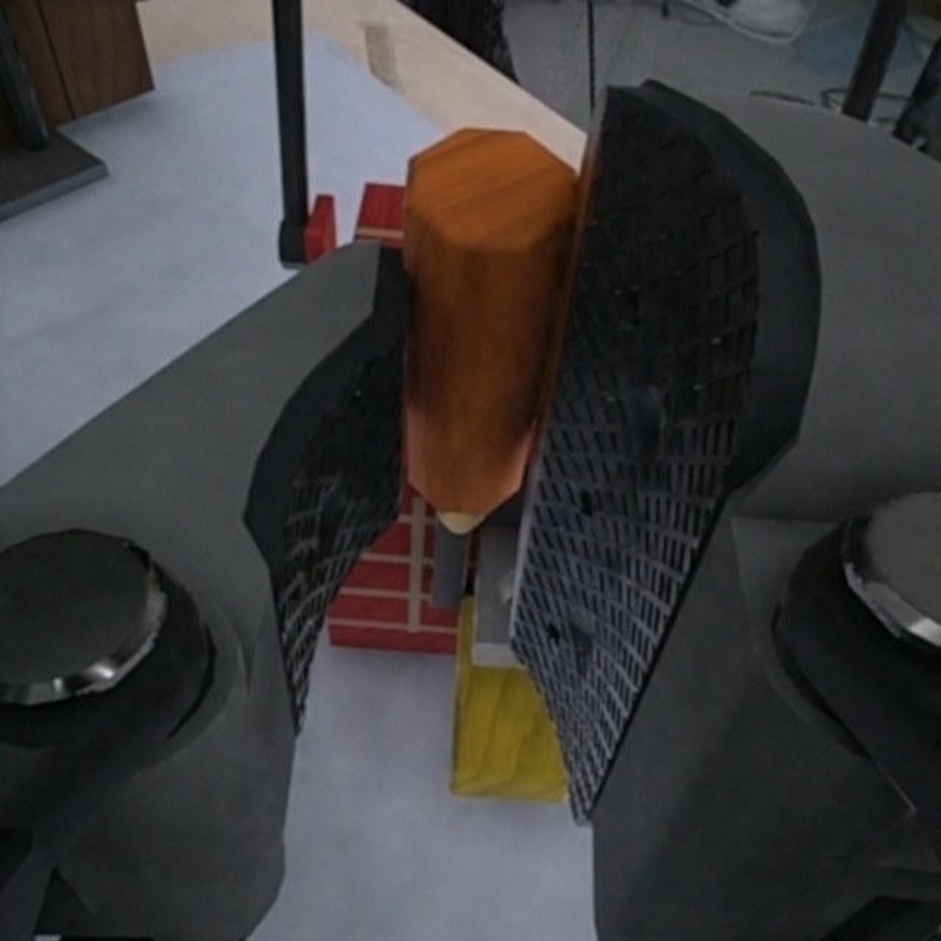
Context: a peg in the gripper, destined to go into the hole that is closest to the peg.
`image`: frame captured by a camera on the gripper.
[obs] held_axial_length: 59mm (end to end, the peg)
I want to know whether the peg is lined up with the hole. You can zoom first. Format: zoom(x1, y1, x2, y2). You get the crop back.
zoom(270, 250, 660, 640)
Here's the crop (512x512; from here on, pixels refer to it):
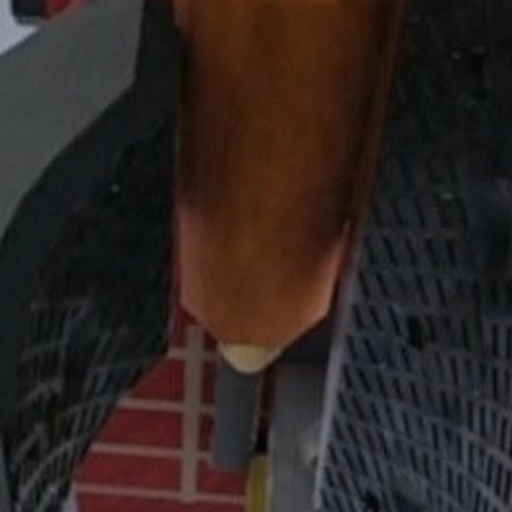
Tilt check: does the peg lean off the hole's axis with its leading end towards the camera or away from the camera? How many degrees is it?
away, 10.3°
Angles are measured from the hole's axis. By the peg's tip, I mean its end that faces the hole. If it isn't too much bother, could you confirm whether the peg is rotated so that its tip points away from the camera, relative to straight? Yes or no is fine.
Yes
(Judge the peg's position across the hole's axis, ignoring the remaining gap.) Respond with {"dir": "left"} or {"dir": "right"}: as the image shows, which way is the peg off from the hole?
{"dir": "left"}
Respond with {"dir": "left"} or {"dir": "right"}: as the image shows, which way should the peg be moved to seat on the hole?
{"dir": "right"}
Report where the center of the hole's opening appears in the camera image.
(342, 451)
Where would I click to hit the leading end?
(248, 358)
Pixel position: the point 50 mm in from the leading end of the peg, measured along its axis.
(281, 19)
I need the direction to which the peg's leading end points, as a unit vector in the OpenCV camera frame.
[-0.05, 0.49, 0.87]
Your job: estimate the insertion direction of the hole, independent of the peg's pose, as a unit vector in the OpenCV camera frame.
[-0.07, 0.63, 0.77]
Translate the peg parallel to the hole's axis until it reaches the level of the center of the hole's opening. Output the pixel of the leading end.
(240, 433)
